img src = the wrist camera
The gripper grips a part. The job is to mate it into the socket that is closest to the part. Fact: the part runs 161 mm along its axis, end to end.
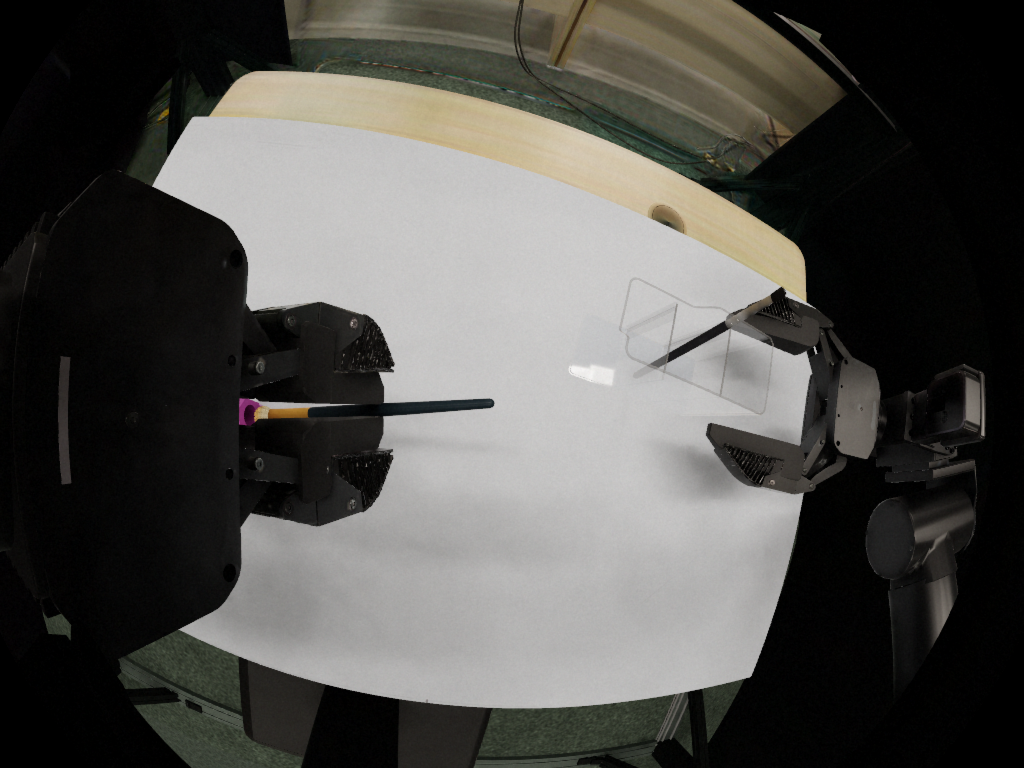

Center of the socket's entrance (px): (250, 415)
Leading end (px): (256, 416)
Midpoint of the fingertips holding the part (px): (375, 410)
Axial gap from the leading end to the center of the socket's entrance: 2.3 mm
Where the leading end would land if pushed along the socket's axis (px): (254, 416)
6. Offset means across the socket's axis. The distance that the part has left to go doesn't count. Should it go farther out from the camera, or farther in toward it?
Farther in toward the camera, 3.6 mm.
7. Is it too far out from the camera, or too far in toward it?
Too far out from the camera, 3.6 mm.
